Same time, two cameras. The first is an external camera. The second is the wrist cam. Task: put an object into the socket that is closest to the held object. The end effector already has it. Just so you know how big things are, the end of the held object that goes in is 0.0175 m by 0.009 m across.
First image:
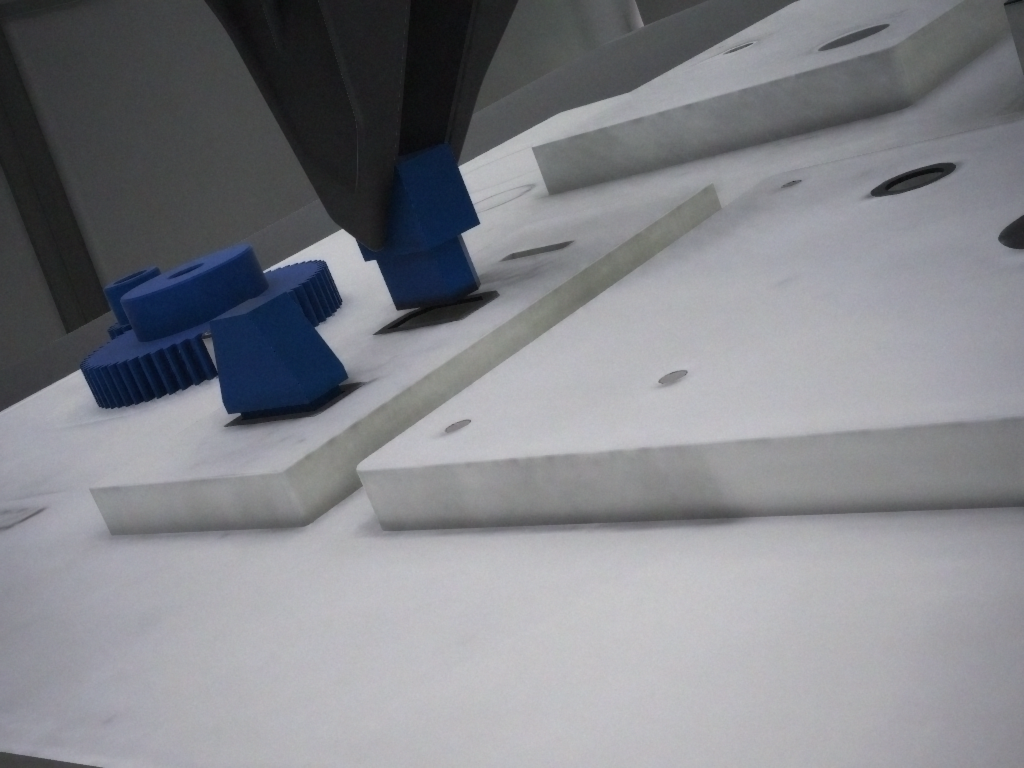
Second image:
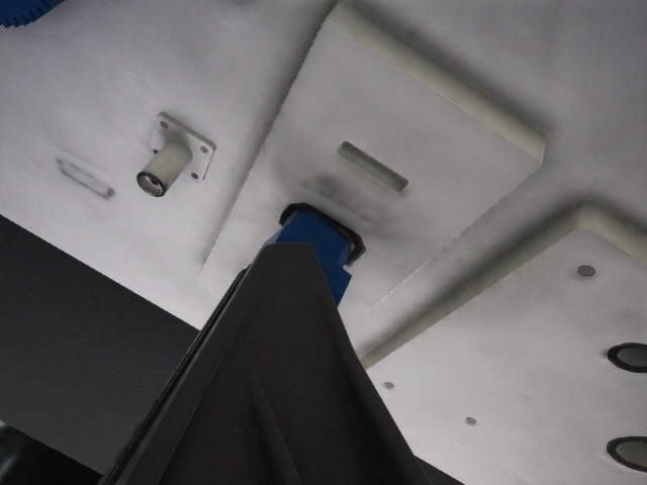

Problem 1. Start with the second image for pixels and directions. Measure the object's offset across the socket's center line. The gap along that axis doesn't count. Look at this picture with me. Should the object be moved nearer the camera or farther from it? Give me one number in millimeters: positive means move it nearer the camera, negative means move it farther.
-3 mm
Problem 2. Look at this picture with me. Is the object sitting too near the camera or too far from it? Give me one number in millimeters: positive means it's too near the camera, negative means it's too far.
+3 mm
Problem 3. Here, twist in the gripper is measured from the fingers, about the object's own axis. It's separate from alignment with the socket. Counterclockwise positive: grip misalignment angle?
-3.2°
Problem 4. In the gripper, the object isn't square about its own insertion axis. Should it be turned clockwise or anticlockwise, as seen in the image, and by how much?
anticlockwise, 3.2°
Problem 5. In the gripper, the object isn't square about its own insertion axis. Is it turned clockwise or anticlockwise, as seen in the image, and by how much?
clockwise, 3.2°
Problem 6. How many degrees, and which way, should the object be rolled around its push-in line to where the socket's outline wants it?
9.8° counterclockwise.
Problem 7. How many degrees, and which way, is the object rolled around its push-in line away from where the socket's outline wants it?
9.8° clockwise.
